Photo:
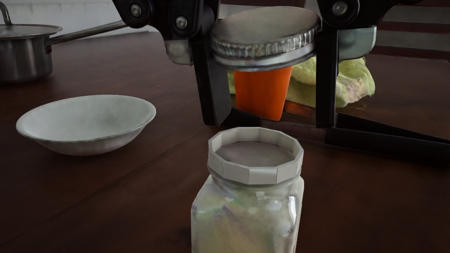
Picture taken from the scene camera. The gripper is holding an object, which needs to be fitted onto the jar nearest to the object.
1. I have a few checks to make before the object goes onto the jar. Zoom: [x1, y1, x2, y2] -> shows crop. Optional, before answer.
[130, 0, 380, 250]
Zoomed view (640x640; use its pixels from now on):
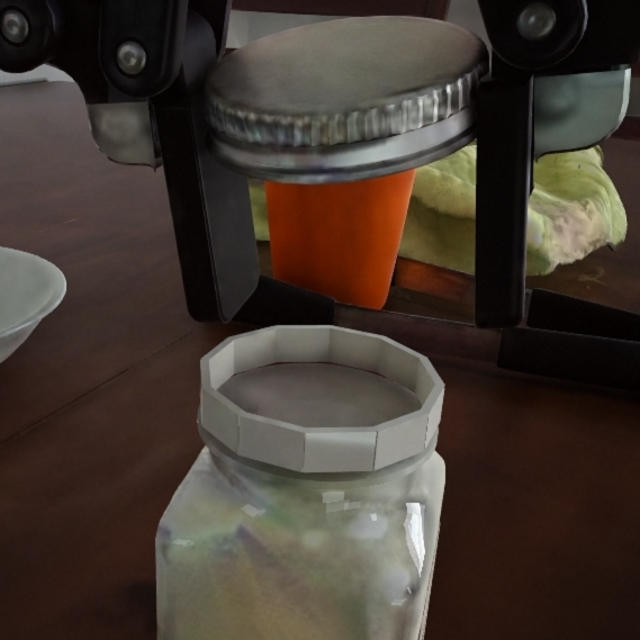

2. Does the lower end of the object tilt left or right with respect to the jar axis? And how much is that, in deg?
right, 8 degrees

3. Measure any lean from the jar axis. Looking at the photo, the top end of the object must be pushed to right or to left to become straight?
right

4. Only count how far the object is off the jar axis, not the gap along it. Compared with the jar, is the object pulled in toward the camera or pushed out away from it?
Pushed out

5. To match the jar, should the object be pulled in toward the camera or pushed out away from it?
Pulled in

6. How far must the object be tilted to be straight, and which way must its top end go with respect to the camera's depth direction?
14 degrees, top end away from the camera

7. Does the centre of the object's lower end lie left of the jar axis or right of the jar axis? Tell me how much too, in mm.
right, 1.4 mm

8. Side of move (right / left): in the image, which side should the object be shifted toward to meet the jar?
Left

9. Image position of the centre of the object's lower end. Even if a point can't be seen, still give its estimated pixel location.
[345, 121]

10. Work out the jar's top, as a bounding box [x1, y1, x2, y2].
[199, 324, 442, 432]

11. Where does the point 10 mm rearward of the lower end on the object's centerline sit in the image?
[340, 58]

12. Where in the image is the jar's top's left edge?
[200, 362]

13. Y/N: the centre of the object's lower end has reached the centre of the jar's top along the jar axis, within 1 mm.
no

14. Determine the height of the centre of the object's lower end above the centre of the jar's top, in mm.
36.5 mm

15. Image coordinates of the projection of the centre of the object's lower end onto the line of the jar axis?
[334, 137]

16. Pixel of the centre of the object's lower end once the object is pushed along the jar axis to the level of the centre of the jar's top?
[330, 334]
